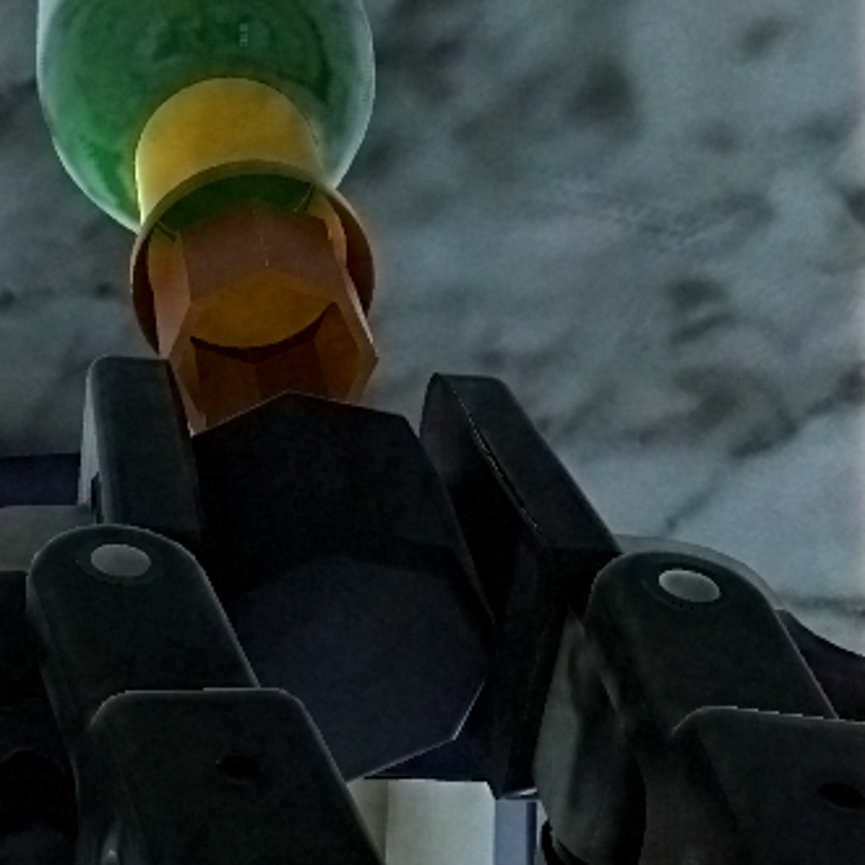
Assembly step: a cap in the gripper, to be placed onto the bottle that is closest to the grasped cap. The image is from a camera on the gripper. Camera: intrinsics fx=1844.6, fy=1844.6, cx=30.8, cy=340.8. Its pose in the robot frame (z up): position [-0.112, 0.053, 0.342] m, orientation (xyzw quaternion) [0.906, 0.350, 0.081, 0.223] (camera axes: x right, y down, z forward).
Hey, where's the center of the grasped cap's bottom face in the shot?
(296, 509)
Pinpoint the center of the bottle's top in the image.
(270, 366)
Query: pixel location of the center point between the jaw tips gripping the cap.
(279, 459)
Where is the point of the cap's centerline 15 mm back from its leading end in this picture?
(322, 619)
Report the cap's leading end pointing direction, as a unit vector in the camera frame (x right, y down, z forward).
[-0.02, -0.52, 0.85]
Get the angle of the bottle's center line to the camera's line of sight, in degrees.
29.0
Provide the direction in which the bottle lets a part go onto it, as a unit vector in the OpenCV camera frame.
[0.01, -0.46, 0.89]
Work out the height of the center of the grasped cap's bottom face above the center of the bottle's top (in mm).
28.3
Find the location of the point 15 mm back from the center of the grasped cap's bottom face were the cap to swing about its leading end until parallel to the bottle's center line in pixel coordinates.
(318, 609)
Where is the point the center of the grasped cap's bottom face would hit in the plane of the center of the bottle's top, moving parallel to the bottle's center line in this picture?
(263, 358)
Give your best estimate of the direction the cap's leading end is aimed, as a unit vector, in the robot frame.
[-0.07, 0.03, -1.00]
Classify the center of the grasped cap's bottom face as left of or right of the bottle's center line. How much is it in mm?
0.6 mm left
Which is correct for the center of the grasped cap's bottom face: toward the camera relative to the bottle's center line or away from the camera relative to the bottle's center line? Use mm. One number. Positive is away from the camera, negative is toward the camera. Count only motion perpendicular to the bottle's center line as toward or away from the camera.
-1.0
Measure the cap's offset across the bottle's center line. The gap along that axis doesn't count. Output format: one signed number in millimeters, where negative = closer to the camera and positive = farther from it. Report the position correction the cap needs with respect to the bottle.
1.0
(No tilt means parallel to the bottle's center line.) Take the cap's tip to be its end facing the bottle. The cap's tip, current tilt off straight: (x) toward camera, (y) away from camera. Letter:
x
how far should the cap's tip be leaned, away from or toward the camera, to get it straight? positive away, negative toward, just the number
+4.2°
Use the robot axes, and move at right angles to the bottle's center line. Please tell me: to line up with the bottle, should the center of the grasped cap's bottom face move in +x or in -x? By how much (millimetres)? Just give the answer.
1.2 mm +x
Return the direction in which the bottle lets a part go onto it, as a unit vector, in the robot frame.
[0.00, 0.00, -1.00]
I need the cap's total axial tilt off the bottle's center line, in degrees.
4.3
